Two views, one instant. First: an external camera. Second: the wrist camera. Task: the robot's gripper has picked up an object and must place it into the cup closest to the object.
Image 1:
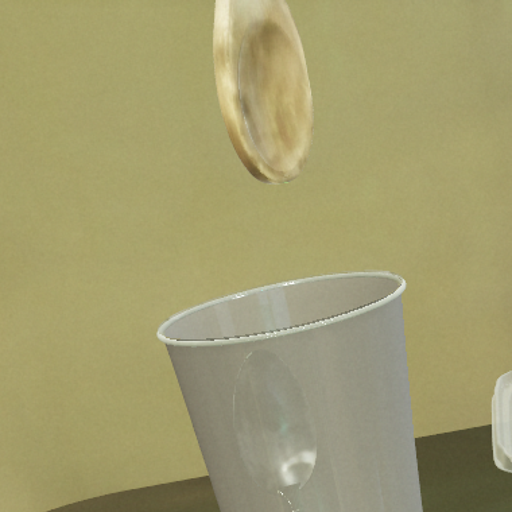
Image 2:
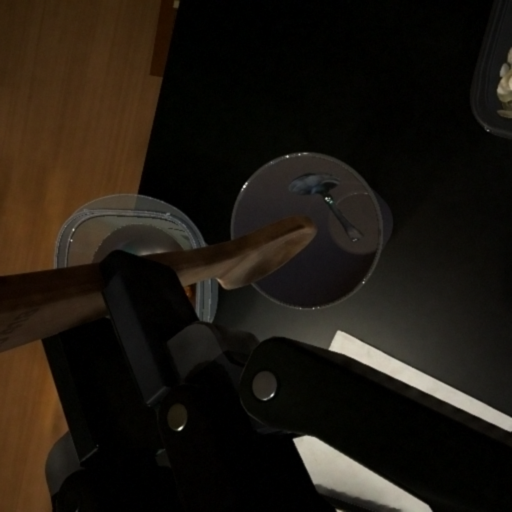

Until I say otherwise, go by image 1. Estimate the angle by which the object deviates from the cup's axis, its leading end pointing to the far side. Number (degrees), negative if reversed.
-1
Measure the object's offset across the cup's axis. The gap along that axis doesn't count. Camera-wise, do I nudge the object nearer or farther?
farther
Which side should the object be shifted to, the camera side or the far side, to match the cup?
The far side, 5.3 mm.
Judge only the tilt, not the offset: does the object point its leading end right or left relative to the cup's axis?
Left
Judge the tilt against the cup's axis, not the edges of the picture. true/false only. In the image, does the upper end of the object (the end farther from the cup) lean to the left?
false
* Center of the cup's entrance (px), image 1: (280, 304)
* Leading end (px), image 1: (281, 182)
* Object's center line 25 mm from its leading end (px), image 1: (272, 118)
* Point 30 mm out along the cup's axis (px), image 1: (264, 229)
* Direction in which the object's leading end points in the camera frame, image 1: [0.14, 0.97, 0.19]
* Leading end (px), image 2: (292, 249)
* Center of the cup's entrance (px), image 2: (302, 231)
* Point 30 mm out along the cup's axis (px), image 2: (286, 234)
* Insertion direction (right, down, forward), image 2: [0.37, -0.09, 0.92]
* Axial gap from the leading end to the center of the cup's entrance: 47.1 mm
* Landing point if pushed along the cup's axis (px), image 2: (316, 243)
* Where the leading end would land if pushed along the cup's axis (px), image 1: (306, 301)
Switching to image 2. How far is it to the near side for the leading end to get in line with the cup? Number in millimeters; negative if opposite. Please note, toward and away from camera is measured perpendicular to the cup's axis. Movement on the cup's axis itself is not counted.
-7.5
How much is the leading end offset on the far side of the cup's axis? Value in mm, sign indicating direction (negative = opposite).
-7.5
